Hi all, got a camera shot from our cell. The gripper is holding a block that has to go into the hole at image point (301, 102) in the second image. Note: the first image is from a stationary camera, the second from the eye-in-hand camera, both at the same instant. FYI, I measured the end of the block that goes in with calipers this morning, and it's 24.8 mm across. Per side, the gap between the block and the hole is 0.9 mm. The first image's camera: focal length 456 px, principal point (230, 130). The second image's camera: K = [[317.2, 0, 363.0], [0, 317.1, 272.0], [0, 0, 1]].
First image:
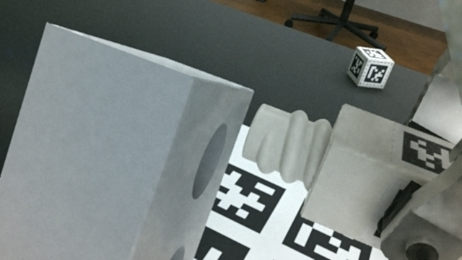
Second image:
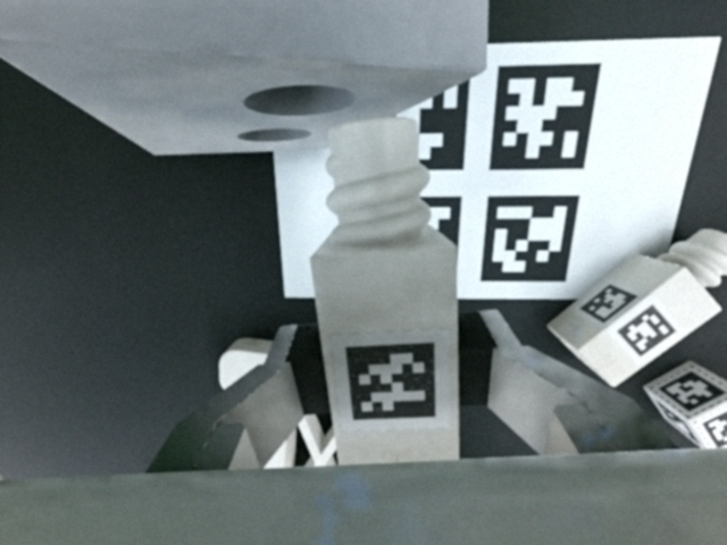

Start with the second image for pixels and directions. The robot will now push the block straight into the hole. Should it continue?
Not yet. Shift the block 15.8 mm to the left and 8.3 mm away from the viewer. Then push it straight in.
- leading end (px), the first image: (252, 130)
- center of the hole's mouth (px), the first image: (210, 161)
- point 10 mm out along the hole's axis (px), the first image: (238, 172)
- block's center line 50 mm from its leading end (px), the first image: (394, 186)
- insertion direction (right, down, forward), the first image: [-0.91, -0.35, 0.19]
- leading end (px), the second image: (372, 126)
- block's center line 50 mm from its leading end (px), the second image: (387, 328)
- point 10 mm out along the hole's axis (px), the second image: (306, 147)
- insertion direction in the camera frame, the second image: [-0.08, -0.96, -0.26]
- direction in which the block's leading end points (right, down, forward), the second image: [-0.09, -0.96, -0.27]
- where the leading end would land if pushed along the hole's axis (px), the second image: (369, 87)
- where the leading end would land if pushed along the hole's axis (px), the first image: (232, 122)
